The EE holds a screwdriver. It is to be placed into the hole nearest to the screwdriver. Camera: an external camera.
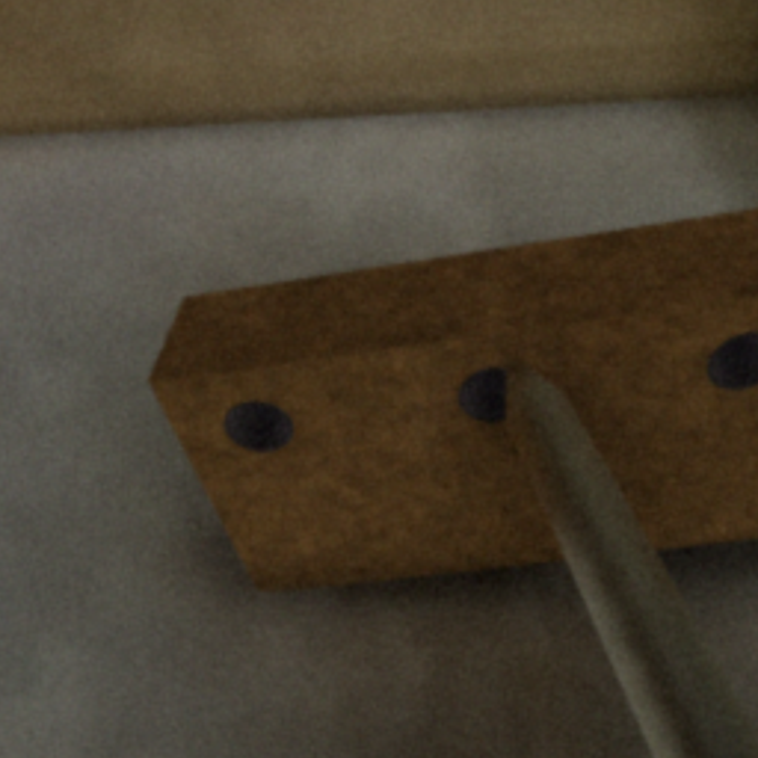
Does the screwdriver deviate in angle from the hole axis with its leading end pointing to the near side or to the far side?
Far side
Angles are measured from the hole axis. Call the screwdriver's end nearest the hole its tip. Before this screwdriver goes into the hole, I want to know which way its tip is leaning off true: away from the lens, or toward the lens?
Away from the lens
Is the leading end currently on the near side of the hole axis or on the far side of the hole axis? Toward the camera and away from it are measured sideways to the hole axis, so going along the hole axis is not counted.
Near side
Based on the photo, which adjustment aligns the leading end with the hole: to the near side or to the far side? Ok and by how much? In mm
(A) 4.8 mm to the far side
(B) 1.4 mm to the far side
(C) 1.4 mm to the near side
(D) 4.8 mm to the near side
A
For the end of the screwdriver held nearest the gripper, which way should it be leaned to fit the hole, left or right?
left
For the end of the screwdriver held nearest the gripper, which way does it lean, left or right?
right
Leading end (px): (514, 368)
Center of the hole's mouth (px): (493, 395)
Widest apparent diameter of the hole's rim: 66 px
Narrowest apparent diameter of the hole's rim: 49 px
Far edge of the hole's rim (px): (497, 419)
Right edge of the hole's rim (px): (526, 391)
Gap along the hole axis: 1.6 mm
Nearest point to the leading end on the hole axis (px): (495, 405)
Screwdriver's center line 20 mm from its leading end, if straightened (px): (539, 515)
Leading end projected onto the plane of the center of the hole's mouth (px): (513, 359)
